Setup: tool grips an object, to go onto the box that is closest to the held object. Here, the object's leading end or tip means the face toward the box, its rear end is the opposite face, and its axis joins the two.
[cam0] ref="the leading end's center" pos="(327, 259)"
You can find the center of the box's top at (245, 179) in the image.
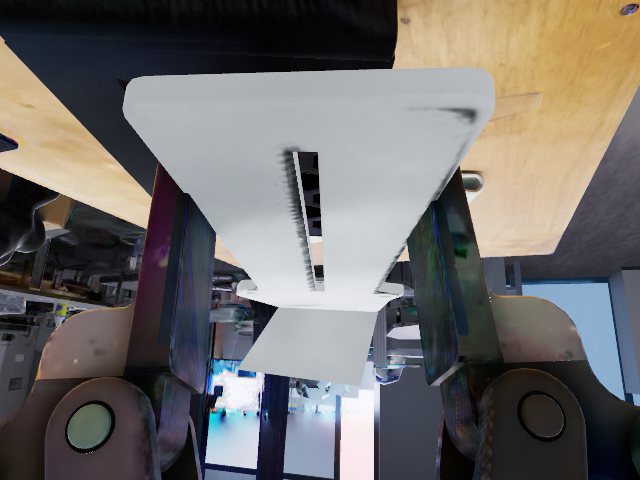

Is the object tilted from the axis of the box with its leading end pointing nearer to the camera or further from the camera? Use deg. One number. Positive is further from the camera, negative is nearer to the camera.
0

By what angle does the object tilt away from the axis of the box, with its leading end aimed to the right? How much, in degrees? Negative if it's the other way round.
0

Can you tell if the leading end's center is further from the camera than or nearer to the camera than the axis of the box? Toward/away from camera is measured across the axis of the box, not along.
nearer

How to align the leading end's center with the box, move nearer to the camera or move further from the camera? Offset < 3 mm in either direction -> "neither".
further
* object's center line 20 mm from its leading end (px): (325, 328)
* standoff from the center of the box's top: 30 mm
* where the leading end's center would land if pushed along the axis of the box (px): (330, 166)
